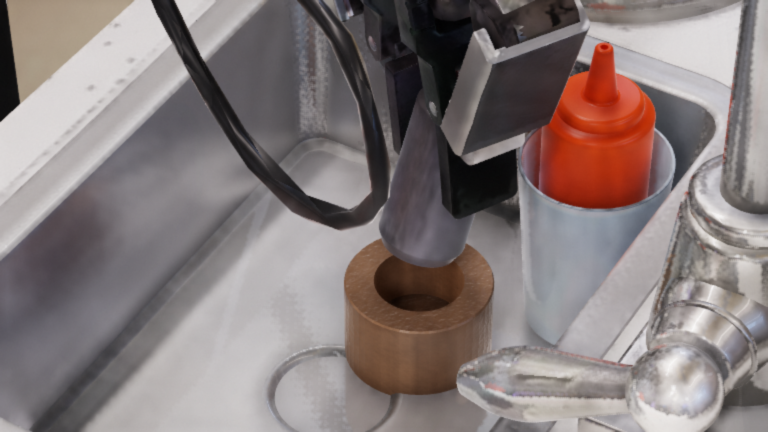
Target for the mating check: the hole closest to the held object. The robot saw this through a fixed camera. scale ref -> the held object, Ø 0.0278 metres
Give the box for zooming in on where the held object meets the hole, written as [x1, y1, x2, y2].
[300, 140, 520, 360]
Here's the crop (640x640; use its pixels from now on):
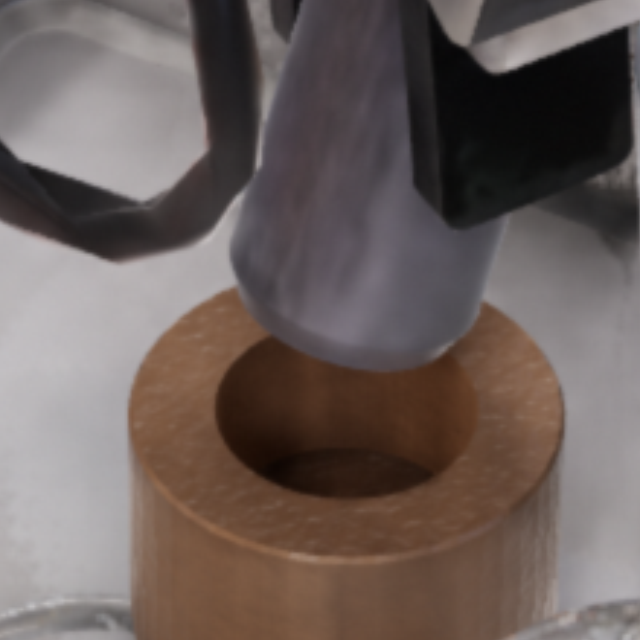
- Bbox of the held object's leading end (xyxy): [233, 243, 454, 374]
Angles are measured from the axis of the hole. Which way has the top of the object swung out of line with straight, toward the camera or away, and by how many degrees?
Away from the camera, 10.4°
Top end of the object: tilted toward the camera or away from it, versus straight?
Away
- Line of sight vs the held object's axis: 59.4°
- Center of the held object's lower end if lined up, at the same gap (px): (347, 335)
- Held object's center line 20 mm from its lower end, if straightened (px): (346, 168)
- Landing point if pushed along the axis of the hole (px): (342, 380)
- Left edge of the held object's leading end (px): (232, 282)
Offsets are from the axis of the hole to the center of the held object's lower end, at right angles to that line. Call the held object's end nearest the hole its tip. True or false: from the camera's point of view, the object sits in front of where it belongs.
False
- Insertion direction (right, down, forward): [0.00, 0.75, 0.66]
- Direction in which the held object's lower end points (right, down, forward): [-0.25, 0.83, 0.50]
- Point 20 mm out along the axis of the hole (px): (348, 270)
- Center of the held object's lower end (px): (344, 308)
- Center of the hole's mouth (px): (346, 408)
